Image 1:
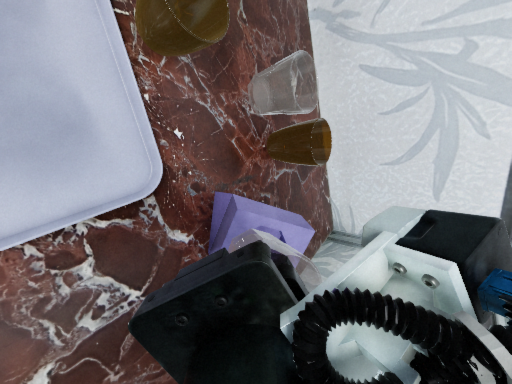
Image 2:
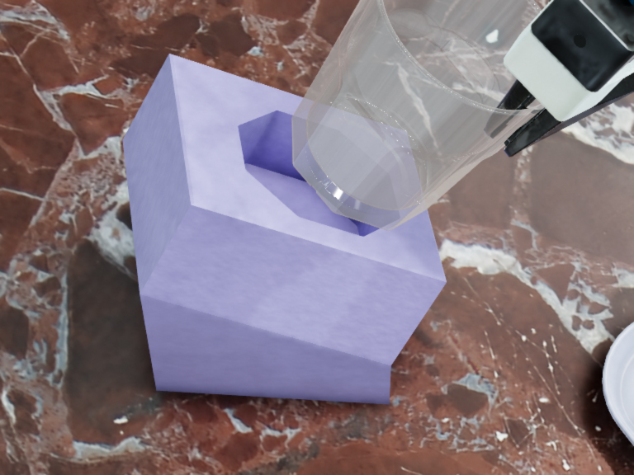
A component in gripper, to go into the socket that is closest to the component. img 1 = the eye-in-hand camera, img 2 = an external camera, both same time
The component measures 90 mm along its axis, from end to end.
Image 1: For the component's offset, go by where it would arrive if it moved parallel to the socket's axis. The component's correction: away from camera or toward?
Away from the camera.

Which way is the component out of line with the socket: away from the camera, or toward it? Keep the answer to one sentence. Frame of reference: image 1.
It is out of line toward the camera.

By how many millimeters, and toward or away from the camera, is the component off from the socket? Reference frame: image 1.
7.8 mm toward the camera.

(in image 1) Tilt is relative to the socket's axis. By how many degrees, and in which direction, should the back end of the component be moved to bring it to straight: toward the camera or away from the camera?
9.9°, away from the camera

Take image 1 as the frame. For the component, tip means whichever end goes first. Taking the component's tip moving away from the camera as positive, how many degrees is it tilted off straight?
9.9°

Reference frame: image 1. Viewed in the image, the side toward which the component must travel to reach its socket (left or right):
Right

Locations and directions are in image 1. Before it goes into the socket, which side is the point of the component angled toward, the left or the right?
It's angled toward the left.
